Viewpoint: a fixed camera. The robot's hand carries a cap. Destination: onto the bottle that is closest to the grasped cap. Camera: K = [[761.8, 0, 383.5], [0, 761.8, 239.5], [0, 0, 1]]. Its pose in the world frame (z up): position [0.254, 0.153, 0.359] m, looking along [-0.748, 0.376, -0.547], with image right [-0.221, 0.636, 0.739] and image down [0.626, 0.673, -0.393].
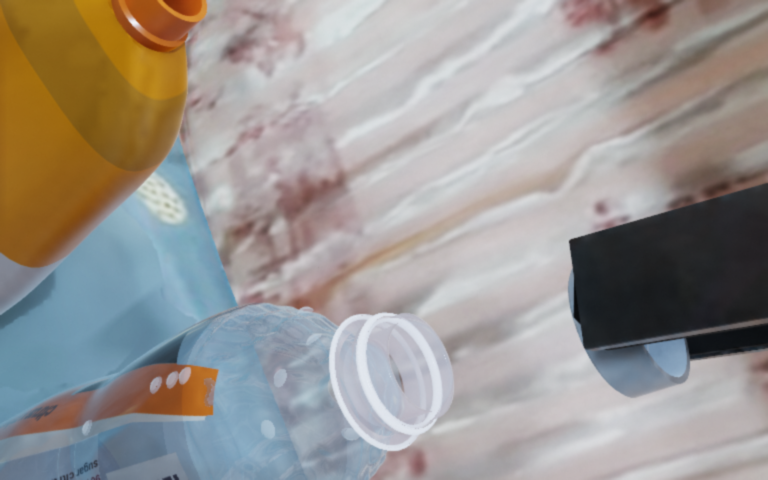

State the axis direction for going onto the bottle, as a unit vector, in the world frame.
[0.00, 0.00, -1.00]
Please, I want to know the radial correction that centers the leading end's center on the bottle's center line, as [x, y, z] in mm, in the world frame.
[-3.7, -7.5, 0.0]
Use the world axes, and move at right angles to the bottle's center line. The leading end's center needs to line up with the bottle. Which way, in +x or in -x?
-x
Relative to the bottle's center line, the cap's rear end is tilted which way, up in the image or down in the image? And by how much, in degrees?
0 degrees
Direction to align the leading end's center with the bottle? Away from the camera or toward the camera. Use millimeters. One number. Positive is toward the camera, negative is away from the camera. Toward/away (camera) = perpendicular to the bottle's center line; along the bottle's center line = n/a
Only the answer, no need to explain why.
2.0
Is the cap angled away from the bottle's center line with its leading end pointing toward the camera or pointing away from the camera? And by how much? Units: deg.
Away, 1 degree
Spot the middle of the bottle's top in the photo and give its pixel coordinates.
(420, 364)
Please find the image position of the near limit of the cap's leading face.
(578, 340)
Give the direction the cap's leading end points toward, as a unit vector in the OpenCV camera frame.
[-0.73, 0.40, 0.55]
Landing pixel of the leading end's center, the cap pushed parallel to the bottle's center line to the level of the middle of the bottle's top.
(434, 391)
